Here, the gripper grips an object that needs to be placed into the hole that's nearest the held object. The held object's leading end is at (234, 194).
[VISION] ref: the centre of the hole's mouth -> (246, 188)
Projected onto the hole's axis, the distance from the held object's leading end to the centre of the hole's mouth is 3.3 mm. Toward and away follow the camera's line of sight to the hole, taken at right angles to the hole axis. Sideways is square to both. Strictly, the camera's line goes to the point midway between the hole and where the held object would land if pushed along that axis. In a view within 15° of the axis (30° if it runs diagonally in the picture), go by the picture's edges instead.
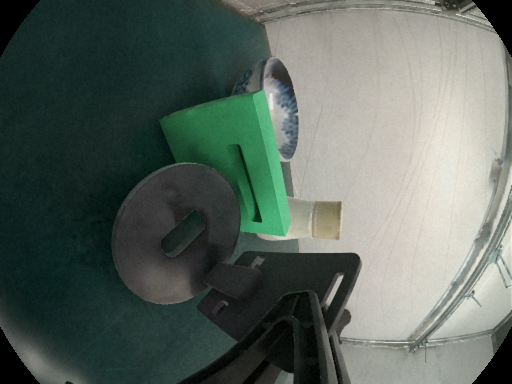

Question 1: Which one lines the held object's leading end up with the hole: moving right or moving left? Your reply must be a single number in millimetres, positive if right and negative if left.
3.8
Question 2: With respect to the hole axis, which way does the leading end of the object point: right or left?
Right
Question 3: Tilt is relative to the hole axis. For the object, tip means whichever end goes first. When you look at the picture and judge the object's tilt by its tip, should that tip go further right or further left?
The tip should go further left.
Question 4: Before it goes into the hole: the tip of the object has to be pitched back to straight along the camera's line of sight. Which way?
Away from the lens
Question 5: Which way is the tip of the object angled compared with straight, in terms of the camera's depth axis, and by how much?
Toward the camera, 11°
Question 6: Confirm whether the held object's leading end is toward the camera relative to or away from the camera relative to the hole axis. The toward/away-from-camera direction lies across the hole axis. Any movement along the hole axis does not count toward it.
Away
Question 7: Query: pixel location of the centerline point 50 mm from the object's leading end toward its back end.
(179, 246)
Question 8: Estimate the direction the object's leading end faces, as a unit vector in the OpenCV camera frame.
[0.57, -0.58, 0.58]
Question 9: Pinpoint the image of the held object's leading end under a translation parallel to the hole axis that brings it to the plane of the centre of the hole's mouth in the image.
(236, 191)
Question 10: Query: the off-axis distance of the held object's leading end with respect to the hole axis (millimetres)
9.0 mm
